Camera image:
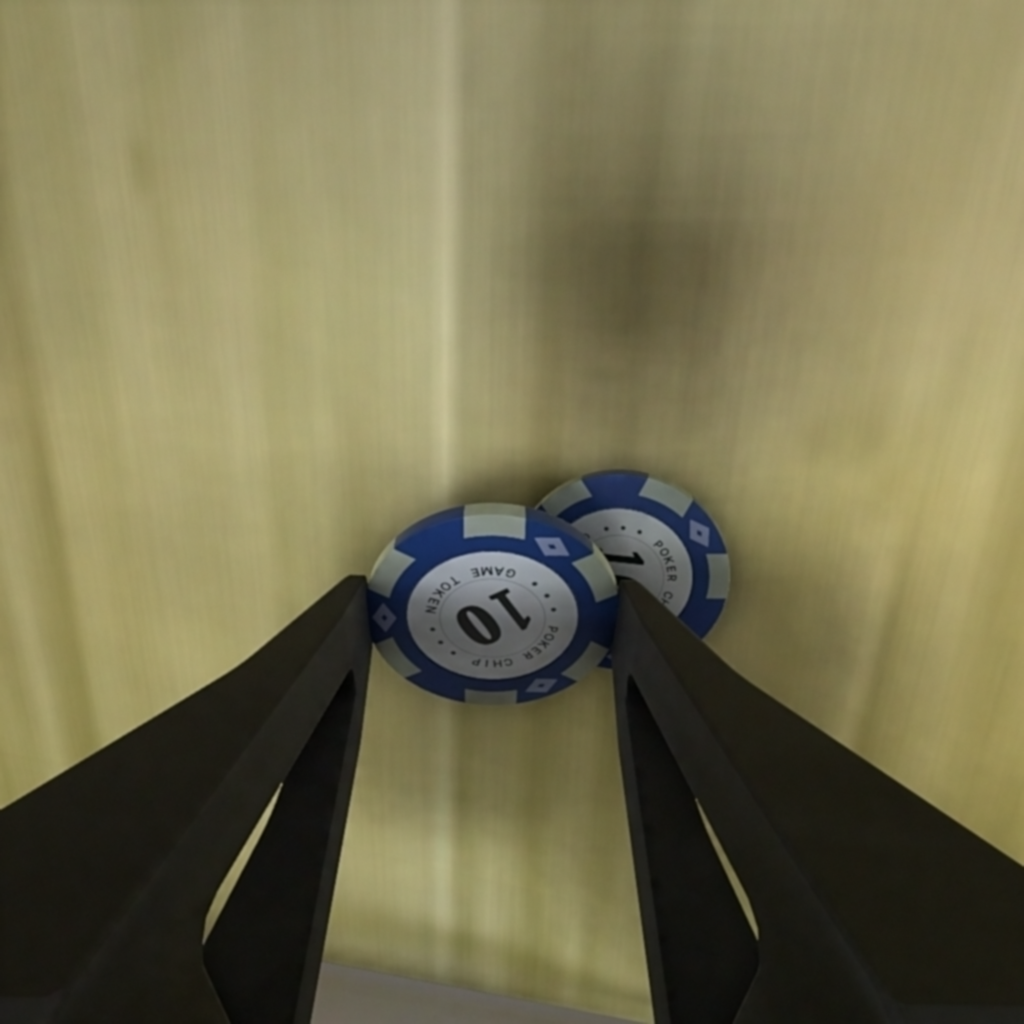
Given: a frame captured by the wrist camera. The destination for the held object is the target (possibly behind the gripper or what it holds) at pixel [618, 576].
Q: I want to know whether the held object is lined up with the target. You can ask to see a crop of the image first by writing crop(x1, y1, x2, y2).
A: crop(280, 280, 890, 890)
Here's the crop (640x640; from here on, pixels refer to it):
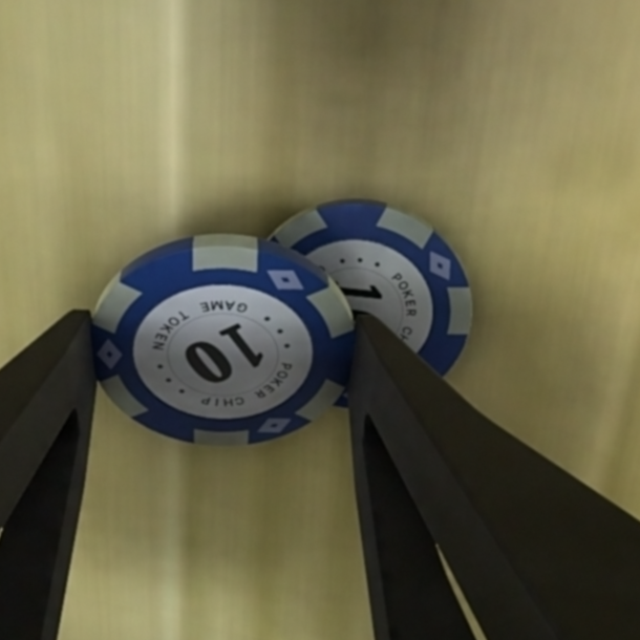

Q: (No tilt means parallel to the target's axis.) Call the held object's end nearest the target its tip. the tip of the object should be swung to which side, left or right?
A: right

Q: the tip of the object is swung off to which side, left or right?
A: left

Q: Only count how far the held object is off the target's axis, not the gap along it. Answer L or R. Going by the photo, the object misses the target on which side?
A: L

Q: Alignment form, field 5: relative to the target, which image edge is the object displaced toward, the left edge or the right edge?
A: Left edge

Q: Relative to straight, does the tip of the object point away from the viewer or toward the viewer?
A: toward
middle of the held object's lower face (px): (223, 342)
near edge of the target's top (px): (387, 206)
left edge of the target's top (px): (246, 280)
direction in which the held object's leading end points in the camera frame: [0.00, -0.56, 0.83]
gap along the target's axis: 22.5 mm
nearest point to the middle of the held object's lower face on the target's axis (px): (348, 372)
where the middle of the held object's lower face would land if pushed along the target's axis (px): (248, 286)
